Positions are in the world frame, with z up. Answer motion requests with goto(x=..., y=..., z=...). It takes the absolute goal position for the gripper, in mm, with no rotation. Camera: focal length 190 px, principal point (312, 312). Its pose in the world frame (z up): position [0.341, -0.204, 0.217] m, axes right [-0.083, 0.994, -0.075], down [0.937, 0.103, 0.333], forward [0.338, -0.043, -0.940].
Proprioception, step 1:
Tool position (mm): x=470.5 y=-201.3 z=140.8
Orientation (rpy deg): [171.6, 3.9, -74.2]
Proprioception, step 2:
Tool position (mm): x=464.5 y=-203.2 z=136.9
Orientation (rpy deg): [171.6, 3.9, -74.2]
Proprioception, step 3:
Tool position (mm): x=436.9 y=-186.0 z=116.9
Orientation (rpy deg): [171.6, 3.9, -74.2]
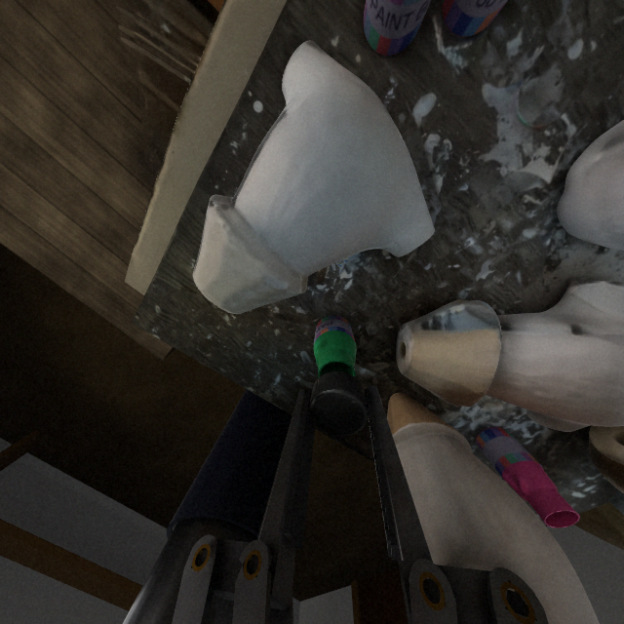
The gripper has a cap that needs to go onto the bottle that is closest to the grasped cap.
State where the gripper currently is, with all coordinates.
x=436.9 y=-186.0 z=116.9
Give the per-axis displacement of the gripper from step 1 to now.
x=-33.6 y=15.3 z=-23.9
